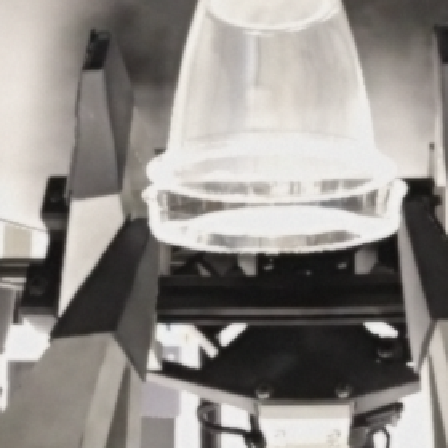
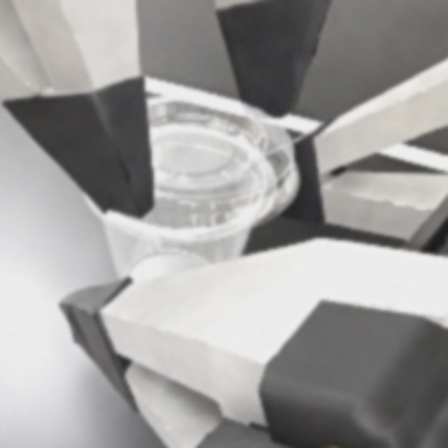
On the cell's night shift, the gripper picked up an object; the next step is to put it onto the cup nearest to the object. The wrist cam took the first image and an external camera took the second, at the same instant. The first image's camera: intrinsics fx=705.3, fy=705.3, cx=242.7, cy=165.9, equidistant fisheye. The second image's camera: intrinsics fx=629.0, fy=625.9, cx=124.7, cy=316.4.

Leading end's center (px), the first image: (274, 196)
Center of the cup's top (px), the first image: (271, 181)
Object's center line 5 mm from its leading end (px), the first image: (275, 224)
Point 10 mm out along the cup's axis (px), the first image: (271, 236)
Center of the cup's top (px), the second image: (179, 175)
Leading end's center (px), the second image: (189, 169)
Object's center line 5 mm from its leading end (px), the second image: (190, 149)
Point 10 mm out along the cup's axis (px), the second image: (181, 136)
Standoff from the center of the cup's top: 2.4 mm
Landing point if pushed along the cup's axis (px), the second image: (188, 178)
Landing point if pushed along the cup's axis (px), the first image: (274, 183)

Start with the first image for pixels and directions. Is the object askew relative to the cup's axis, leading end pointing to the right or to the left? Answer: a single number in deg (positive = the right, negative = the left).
-1.2

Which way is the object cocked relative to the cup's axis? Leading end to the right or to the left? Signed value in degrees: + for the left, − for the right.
1.2

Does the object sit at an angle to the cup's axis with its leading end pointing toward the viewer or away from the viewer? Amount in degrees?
Away, 0.6°

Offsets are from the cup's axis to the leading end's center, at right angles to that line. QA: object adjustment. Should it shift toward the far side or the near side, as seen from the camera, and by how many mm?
Near side, 2.3 mm

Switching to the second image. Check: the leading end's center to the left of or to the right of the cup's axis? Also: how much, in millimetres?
Right, 2.2 mm
